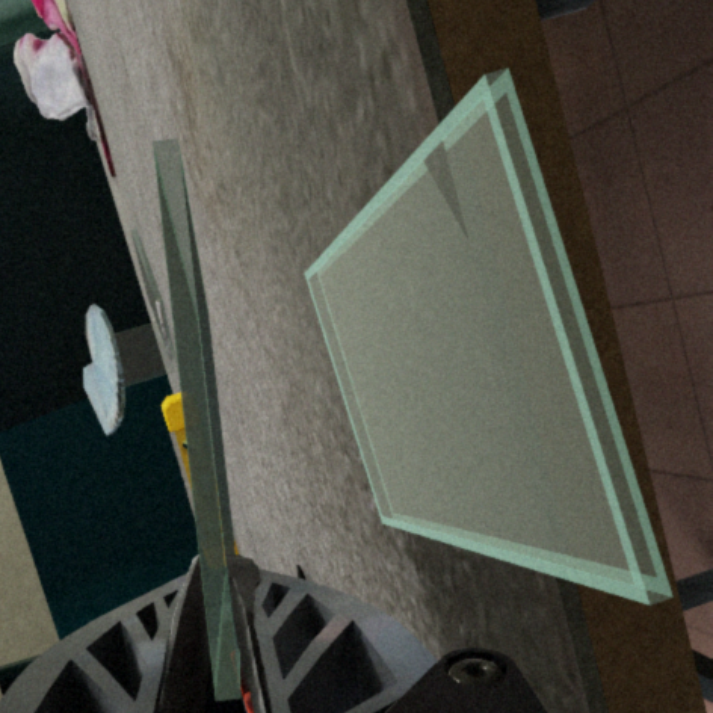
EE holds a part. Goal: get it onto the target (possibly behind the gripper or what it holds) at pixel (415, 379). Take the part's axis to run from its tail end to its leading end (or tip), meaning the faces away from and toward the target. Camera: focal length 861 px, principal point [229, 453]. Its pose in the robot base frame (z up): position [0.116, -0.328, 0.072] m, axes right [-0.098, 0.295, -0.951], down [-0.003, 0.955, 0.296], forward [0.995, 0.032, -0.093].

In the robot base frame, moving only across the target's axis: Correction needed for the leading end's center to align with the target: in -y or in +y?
+y
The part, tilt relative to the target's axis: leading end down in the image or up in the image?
Down
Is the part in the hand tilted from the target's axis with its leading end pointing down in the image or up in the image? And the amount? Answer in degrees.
Down, 11°
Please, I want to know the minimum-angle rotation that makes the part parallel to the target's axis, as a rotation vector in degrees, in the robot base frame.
[-11, -6, 0]
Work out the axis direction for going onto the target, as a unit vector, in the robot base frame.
[0.00, 0.00, -1.00]
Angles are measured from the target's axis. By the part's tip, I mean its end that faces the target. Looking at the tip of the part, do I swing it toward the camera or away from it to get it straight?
Away
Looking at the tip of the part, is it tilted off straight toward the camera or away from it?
Toward
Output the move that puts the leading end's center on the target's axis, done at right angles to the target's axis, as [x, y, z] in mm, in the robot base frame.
[-6.6, 0.8, 0.0]
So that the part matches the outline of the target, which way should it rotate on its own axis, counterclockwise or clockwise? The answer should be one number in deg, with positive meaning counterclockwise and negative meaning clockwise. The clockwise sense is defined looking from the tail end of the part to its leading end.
-2
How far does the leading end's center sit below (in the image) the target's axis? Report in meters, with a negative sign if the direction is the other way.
-0.001
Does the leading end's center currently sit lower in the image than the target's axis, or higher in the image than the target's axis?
Higher
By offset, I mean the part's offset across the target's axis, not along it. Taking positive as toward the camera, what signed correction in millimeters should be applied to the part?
+7 mm
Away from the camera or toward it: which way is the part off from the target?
away
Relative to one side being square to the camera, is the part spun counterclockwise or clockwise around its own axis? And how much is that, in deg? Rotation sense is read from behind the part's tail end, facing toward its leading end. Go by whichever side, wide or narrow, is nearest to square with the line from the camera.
Counterclockwise, 2°
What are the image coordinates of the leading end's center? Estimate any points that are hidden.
[218, 436]
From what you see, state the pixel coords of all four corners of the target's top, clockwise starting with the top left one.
[490, 64], [649, 607], [380, 524], [304, 272]
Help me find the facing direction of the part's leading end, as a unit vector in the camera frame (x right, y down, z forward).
[0.99, -0.11, 0.00]
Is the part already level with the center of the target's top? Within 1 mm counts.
No
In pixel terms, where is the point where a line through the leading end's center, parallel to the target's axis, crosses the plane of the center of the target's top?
[406, 378]
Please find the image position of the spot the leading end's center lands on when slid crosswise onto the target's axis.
[222, 439]
